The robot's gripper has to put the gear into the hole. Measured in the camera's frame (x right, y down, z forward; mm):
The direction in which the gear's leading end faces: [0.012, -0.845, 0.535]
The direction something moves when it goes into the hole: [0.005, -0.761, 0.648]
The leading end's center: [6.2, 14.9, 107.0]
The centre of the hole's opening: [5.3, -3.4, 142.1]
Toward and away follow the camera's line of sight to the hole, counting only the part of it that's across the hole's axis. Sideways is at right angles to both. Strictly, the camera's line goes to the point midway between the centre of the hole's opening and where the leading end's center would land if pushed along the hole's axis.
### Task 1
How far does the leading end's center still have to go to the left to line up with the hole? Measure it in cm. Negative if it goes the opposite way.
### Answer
0.19
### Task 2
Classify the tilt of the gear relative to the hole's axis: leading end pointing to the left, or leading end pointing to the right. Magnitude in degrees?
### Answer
Right, 1°
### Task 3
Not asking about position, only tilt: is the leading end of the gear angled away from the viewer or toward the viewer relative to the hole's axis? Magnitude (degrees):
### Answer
Toward, 8°
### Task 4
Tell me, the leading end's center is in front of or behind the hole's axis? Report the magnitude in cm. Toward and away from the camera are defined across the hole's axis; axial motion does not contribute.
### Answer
In front, 1.49 cm
